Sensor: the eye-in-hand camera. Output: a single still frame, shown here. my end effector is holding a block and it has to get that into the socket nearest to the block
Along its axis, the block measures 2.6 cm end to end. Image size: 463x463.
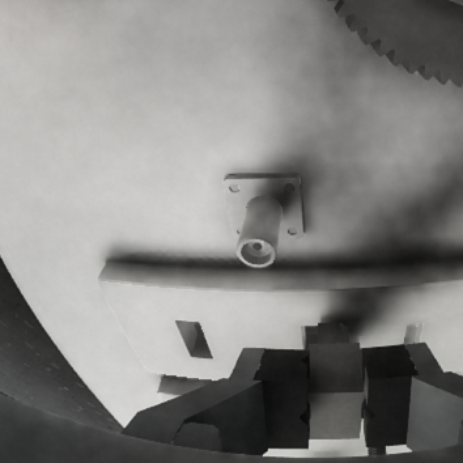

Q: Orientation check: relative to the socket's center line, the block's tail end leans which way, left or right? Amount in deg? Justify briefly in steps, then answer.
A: Leading end at (332,343)
20 mm back along its center line: (334,399)
If it were straight, that would be at (335,405)
The difference has a component of 0.7 px left
At about 4.14 px/mm, that's 0.7 / 4.14 = 0.2 mm
Its tail end leans asin(0.2 / 20) = 1° that way, so its leading end points right
=> Left, 1°

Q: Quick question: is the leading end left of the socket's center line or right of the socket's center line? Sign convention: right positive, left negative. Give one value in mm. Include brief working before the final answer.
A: Leading end at (332,343), socket at (320,345)
Gap along the axis ≈ 2.3 mm
Pushed straight in, it lands at (332,337)
Its miss has a component of 12.7 px right
Scale that way ≈ 3.51 px/mm
Offset = 12.7 / 3.51 = 3.6 mm
=> 3.6

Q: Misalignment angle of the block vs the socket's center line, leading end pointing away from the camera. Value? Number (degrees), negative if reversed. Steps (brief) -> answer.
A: If it were straight, the block would be seen about 55° from end-on
It's seen about 46° from end-on
Its tail end leans 55 - 46 = 9° toward the camera, so its leading end points away from the camera
=> 9

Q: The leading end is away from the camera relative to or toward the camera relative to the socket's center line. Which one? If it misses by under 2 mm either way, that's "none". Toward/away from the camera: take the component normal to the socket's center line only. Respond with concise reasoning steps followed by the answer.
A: Leading end at (332,343), socket at (320,345)
Gap along the axis ≈ 2.3 mm
Pushed straight in, it lands at (332,337)
Its miss has a component of 7.6 px toward the camera
Scale that way ≈ 1.93 px/mm
Offset = 7.6 / 1.93 = 3.9 mm
=> Toward

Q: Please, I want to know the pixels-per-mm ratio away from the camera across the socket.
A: 1.9

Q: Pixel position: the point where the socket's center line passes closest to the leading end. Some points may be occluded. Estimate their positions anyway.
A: (320,351)
